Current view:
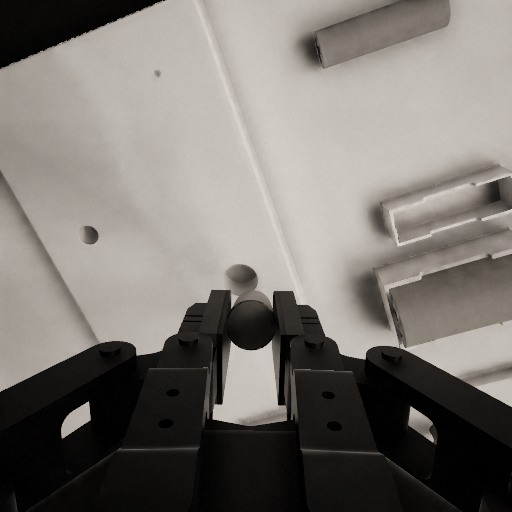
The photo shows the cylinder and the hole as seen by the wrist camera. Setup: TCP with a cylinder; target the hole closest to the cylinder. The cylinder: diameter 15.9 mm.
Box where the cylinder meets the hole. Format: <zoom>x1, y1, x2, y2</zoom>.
<zoom>130, 220, 380, 470</zoom>
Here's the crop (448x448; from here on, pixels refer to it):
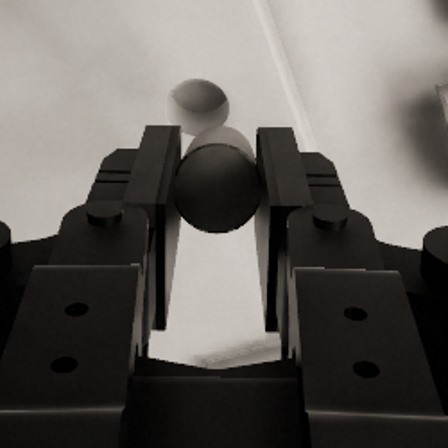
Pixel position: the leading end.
(220, 159)
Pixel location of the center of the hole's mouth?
(197, 108)
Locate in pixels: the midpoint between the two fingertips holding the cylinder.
(217, 187)
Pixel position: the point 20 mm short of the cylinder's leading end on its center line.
(219, 169)
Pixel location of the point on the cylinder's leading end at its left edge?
(186, 156)
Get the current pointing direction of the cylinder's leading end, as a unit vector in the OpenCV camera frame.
[0.00, 0.01, 1.00]
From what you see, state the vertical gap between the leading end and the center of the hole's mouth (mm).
26.0
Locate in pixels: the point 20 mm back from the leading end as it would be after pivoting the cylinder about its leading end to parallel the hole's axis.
(217, 206)
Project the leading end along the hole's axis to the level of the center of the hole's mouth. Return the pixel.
(223, 110)
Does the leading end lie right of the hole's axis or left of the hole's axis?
Right
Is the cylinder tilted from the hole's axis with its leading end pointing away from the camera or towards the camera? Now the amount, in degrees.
24.2° away
